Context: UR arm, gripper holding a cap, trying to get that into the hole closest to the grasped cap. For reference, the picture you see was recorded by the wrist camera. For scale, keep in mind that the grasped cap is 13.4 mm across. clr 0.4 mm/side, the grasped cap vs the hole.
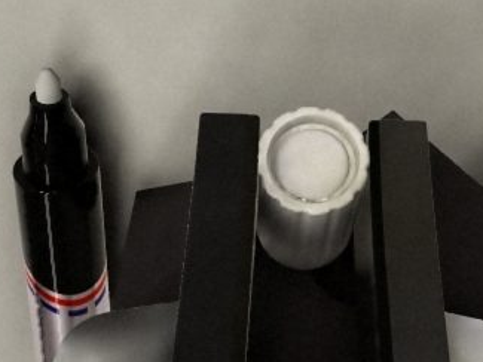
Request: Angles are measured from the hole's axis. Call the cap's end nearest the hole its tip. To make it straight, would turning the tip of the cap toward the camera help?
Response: Yes
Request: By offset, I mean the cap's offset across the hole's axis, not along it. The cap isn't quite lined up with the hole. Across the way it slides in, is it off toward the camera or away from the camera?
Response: away
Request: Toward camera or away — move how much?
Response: 2.6 mm toward the camera.
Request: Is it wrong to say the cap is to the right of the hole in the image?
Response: Yes
